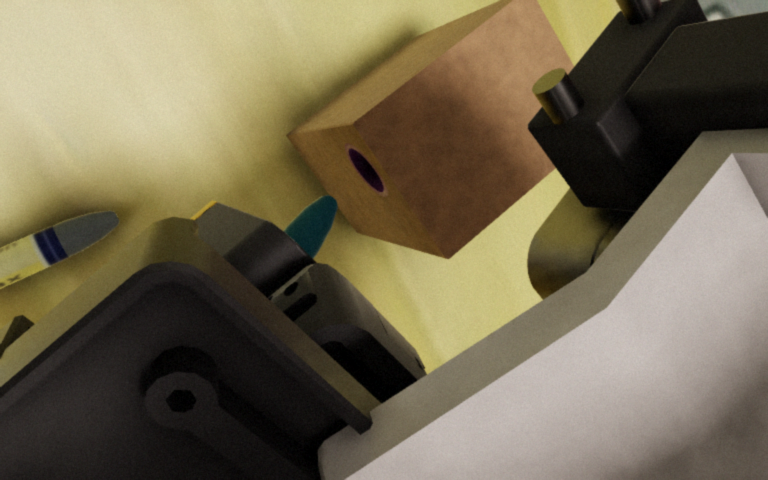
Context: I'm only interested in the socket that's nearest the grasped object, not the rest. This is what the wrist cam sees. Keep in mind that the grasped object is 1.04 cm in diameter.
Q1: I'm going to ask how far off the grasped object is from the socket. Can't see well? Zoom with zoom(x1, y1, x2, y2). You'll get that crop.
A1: zoom(260, 120, 440, 300)
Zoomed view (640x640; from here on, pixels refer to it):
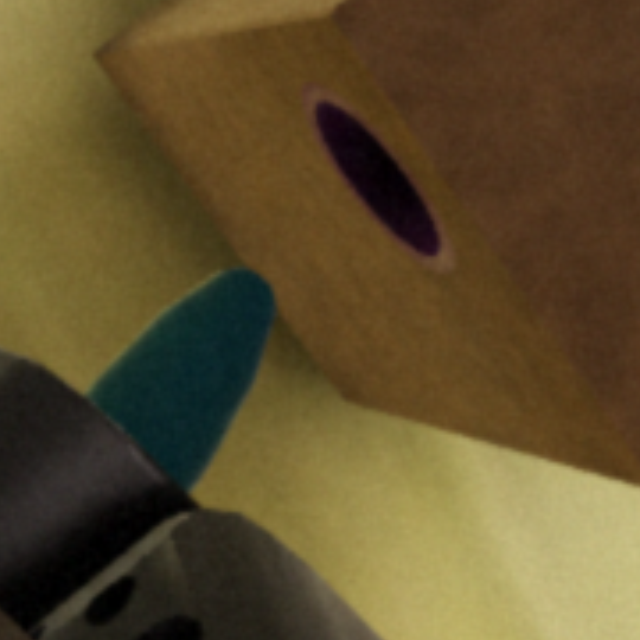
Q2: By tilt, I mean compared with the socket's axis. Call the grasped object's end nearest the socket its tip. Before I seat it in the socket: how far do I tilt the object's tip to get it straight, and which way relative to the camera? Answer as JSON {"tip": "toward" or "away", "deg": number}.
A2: {"tip": "toward", "deg": 13}
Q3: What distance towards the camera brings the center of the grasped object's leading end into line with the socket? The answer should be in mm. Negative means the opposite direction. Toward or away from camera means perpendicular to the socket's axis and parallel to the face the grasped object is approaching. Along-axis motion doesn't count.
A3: -0.1
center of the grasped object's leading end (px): [254, 282]
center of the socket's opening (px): [377, 179]
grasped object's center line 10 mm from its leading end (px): [176, 388]
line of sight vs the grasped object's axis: 67 degrees
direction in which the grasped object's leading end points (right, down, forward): [0.52, -0.77, 0.38]
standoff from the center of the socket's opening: 11.8 mm
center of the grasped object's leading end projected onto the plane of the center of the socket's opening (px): [380, 183]
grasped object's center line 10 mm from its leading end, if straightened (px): [145, 368]
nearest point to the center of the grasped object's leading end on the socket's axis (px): [251, 278]
